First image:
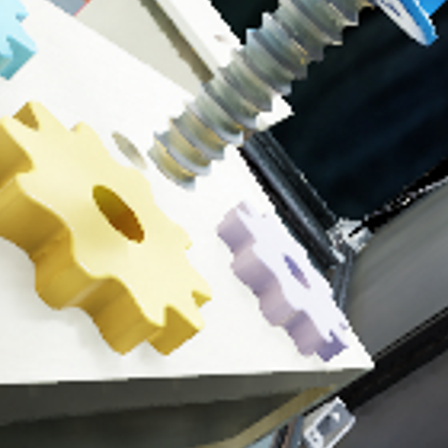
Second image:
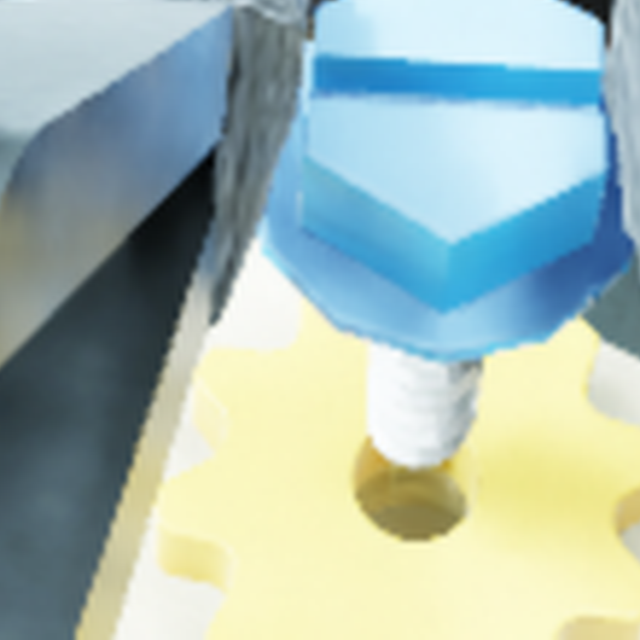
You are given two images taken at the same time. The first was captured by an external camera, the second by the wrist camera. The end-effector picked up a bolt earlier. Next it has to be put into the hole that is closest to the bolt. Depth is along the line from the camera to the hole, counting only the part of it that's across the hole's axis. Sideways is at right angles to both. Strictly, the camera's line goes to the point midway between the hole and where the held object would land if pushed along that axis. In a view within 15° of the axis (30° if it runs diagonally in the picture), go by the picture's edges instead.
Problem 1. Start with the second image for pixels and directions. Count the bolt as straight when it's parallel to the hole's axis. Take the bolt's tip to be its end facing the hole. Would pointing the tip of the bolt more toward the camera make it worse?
No
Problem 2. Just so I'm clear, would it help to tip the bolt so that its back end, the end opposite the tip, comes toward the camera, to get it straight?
No
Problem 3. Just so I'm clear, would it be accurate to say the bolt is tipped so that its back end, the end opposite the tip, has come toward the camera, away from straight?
Yes
